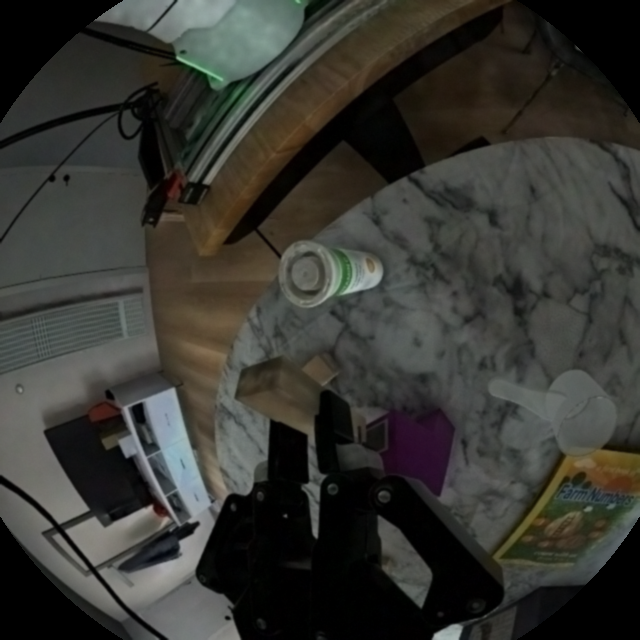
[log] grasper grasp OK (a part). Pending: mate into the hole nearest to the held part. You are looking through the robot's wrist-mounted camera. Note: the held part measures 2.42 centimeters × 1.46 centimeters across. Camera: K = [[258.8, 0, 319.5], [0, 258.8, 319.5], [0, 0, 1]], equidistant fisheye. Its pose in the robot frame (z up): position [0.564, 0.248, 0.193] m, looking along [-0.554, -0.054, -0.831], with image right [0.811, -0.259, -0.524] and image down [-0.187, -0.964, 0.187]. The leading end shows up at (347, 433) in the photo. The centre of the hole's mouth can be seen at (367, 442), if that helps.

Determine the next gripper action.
Tilt the part's back end 25 deg away from the camera, pivoting on its leading end. Roll it 5 deg counterclockwise, as seen from its back end. Then slide it straight in.
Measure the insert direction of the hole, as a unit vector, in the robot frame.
[0.40, -0.77, -0.50]
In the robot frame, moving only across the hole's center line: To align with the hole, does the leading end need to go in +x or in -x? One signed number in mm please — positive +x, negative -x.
+1
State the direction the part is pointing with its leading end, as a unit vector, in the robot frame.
[0.00, -0.74, -0.67]
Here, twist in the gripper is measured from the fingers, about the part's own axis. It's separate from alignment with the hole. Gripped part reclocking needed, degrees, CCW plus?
+6°
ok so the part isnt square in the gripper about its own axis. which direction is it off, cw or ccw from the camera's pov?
cw
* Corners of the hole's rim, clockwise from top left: (353, 438), (384, 421), (384, 448), (351, 462)
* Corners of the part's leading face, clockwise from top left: (330, 424), (365, 418), (366, 441), (329, 446)
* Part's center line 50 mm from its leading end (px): (295, 402)
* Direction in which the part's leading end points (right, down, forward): [0.54, 0.59, 0.60]
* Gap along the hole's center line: 16 mm
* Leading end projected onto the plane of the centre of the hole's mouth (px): (367, 442)
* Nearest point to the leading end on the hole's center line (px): (348, 432)
